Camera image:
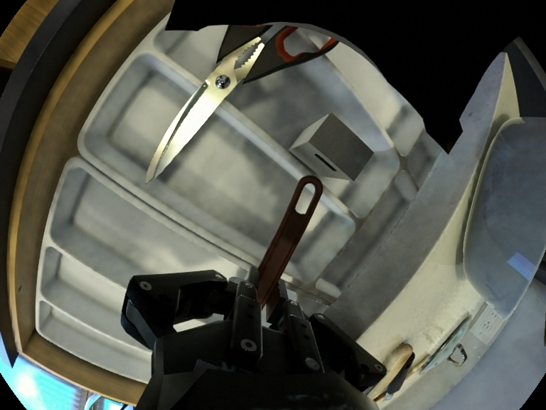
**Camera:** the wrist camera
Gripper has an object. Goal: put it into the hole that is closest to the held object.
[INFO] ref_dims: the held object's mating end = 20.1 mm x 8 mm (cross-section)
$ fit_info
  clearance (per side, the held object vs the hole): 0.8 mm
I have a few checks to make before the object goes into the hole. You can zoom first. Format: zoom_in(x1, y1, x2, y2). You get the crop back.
zoom_in(220, 120, 350, 250)
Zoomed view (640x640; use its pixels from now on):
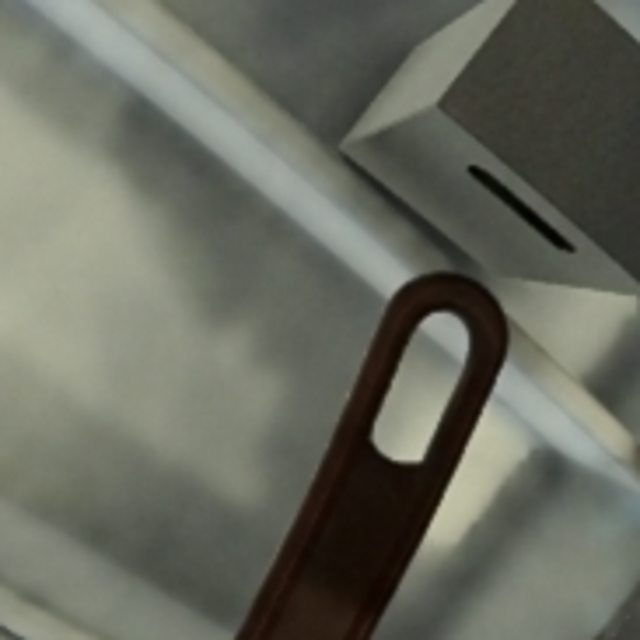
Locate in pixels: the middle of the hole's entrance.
x=521, y=209
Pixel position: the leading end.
x=470, y=277
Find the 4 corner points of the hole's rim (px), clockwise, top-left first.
x=461, y=166, x=478, y=163, x=582, y=253, x=560, y=252
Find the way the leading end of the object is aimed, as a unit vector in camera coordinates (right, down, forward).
[0.42, -0.91, -0.05]
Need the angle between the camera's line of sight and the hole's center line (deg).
77
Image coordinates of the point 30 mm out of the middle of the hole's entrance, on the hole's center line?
x=406, y=361
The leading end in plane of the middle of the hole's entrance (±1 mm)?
No
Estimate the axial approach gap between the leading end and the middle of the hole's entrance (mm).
14
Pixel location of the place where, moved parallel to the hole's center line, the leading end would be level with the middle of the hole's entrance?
x=525, y=203
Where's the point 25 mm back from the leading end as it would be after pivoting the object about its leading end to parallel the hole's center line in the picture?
x=370, y=409
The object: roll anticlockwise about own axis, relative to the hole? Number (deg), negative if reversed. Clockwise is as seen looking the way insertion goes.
5
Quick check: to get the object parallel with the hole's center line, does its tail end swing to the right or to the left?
Left
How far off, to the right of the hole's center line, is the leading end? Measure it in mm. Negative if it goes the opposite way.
0
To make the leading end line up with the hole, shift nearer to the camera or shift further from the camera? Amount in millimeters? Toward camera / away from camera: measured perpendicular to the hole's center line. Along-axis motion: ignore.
Hard to tell from this view: probably between 2 mm nearer and 9 mm further. A closer look or another angle would help.
